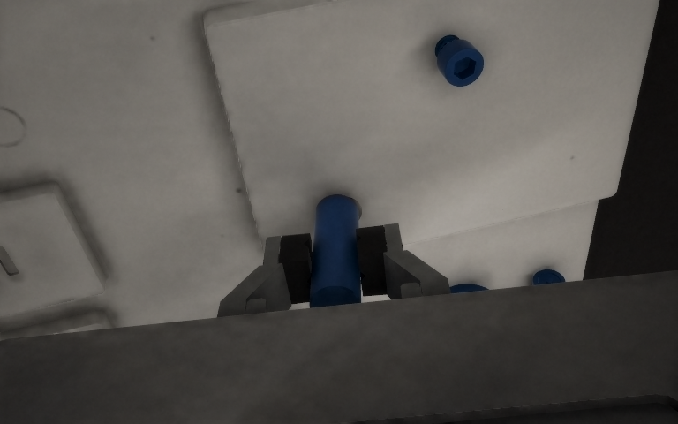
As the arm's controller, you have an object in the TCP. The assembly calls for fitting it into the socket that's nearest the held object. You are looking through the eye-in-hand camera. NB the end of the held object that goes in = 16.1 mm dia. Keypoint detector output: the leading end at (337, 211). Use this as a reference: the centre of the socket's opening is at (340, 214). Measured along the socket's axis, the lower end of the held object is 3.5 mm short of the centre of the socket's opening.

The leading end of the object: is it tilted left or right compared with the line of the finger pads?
Right
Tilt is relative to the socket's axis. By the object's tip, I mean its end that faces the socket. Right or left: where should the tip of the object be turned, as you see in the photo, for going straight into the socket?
left
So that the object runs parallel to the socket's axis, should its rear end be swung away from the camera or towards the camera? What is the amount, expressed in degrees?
6° away
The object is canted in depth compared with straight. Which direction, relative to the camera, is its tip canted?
Away from the camera
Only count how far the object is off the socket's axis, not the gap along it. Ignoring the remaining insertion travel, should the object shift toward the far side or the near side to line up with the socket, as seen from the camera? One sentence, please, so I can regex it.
It should shift toward the far side.
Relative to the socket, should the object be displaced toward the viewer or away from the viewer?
Away from the viewer
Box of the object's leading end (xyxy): [315, 193, 358, 228]
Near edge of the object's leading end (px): (331, 194)
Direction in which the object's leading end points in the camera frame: [0.01, -0.58, 0.82]
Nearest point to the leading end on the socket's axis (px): (342, 220)
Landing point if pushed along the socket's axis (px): (335, 205)
